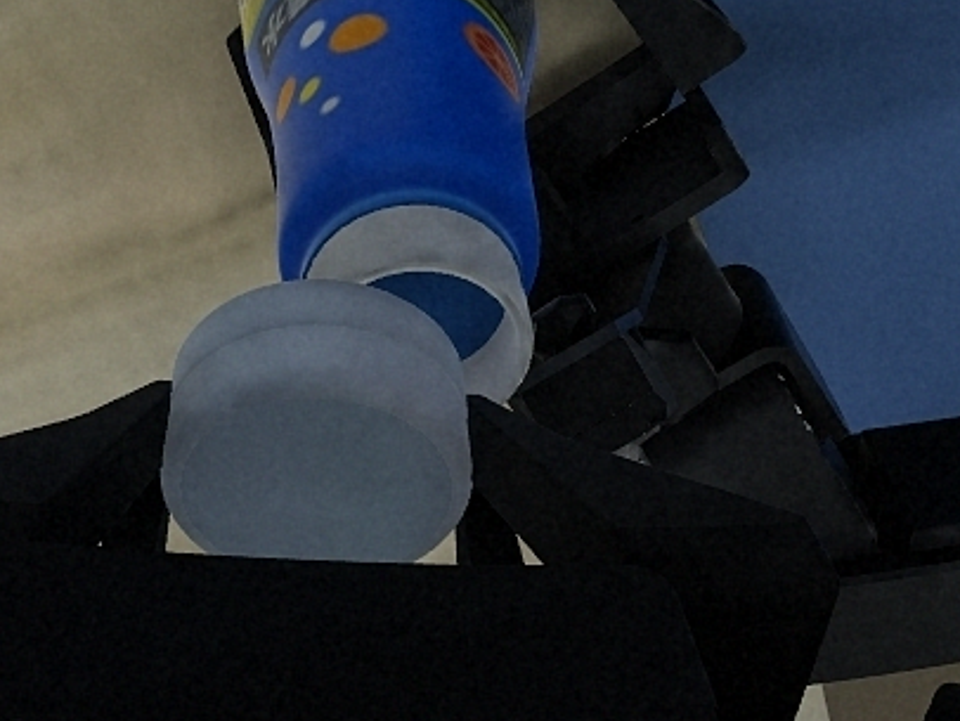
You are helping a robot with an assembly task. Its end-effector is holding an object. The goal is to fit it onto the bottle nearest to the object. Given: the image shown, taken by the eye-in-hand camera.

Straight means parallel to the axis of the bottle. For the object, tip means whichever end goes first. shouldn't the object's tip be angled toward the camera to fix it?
no
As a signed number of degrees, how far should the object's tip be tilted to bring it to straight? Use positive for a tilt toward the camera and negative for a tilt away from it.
-5°
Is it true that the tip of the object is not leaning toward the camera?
No
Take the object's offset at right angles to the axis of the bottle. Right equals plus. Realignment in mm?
14.5 mm
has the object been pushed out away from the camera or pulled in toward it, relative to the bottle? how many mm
pulled in toward the camera, 2.8 mm
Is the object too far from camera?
No
